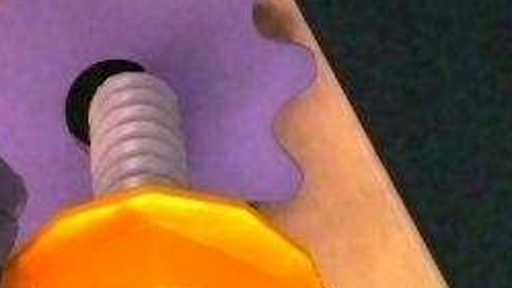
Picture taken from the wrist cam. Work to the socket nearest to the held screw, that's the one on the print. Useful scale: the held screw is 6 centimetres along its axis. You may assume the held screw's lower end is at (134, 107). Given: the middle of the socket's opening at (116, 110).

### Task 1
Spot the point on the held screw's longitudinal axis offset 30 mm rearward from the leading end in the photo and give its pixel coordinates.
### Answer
(147, 239)
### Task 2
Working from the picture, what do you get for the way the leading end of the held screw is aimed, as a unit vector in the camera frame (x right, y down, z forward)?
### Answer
[0.03, -0.54, 0.84]
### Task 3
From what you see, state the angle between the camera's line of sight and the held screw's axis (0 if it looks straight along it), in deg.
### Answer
29°
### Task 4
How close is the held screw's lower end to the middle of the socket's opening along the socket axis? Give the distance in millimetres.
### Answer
Can't tell exactly when looking along the axis: roughly 0 to 15 mm. A side view would settle it.
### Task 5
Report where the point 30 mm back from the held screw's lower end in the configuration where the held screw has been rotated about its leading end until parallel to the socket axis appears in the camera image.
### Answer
(167, 144)
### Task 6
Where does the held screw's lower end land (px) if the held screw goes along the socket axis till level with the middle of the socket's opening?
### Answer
(130, 103)
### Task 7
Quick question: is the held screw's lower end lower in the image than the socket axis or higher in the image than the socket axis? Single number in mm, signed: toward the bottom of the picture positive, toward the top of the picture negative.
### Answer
-1
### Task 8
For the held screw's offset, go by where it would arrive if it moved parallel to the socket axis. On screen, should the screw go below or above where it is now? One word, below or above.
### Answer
below
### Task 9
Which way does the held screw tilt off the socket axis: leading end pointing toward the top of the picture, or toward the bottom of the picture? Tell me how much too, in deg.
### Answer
Up, 21°
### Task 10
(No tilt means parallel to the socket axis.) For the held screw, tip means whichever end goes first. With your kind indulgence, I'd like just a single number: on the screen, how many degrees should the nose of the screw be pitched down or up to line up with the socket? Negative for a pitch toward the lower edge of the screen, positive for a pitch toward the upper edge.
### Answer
-21°
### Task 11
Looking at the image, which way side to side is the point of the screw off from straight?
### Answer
Right
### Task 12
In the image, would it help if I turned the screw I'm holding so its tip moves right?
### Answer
No
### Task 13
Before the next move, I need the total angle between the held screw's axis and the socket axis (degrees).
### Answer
22°
